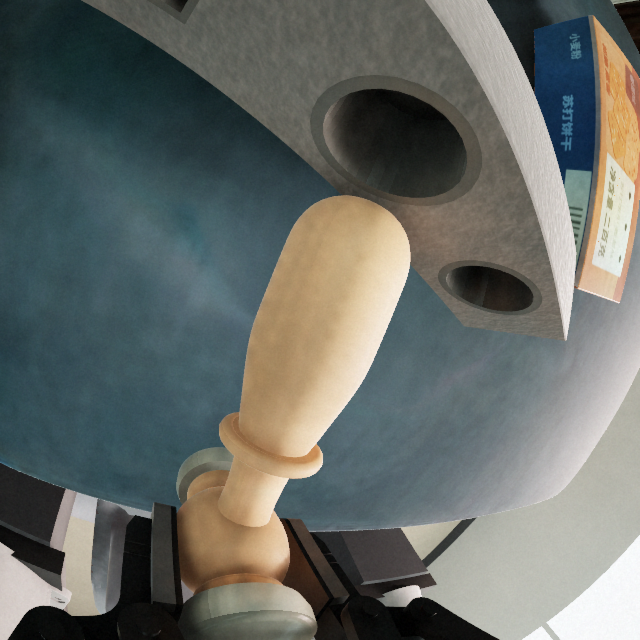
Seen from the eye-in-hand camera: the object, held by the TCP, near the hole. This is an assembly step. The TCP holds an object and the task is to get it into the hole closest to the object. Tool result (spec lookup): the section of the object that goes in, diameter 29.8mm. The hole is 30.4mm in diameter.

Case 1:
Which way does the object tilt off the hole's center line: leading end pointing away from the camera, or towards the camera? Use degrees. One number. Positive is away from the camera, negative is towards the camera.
-12.4
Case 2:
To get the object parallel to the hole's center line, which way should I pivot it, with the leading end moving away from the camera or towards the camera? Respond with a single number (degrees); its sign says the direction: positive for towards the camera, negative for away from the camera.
-12.4
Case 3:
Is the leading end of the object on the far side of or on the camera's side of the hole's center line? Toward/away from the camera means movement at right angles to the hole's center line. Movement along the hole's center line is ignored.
Far side
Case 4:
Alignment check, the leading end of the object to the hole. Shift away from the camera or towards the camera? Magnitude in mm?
Towards, 18.7 mm
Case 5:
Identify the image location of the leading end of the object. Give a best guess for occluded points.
(368, 206)
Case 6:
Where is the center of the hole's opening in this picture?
(392, 150)
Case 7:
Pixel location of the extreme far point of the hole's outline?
(376, 188)
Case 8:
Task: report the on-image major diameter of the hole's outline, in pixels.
150 px
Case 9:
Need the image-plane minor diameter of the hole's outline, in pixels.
100 px
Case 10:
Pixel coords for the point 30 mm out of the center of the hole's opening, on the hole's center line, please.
(339, 275)
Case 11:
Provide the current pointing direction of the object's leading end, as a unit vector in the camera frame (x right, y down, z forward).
[0.38, -0.92, -0.03]
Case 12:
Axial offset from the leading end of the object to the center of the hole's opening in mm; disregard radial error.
3.4 mm
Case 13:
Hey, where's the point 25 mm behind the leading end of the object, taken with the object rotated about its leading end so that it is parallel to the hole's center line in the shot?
(330, 294)
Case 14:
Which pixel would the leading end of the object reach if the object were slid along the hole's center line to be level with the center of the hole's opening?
(372, 195)
